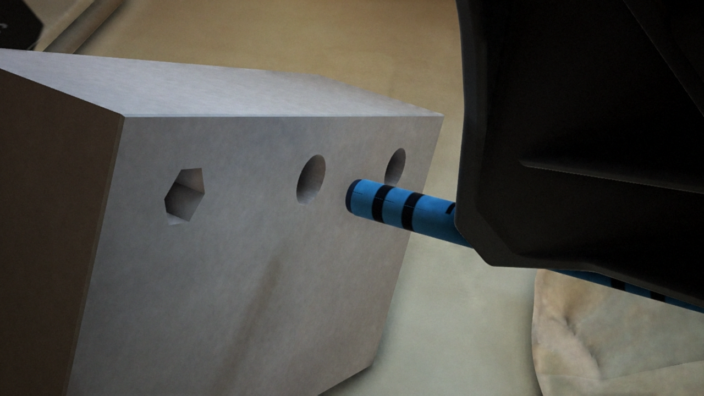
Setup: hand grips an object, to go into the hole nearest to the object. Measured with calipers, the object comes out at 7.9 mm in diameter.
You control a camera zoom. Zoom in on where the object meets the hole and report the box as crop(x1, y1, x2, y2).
crop(260, 30, 520, 290)
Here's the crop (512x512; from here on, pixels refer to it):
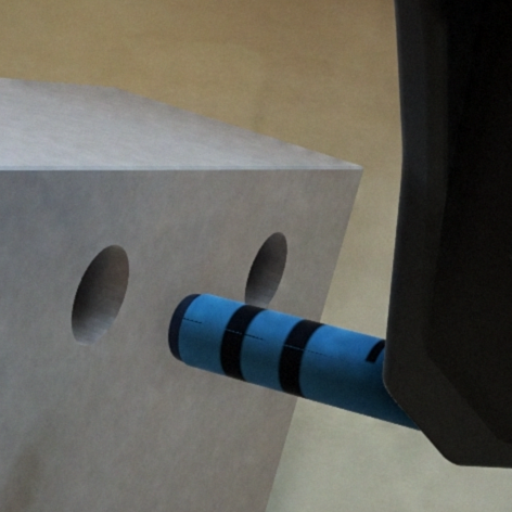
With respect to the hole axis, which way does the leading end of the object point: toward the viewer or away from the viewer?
Away
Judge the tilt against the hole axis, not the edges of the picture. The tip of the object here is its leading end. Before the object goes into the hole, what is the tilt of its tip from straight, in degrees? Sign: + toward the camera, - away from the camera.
-7°
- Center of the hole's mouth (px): x=100, y=295
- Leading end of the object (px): x=185, y=326
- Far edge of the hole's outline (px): x=122, y=303
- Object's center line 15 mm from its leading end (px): x=306, y=359
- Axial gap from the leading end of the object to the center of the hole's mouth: 10.8 mm
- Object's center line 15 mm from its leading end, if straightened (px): x=309, y=373
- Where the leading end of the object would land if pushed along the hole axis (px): x=99, y=294
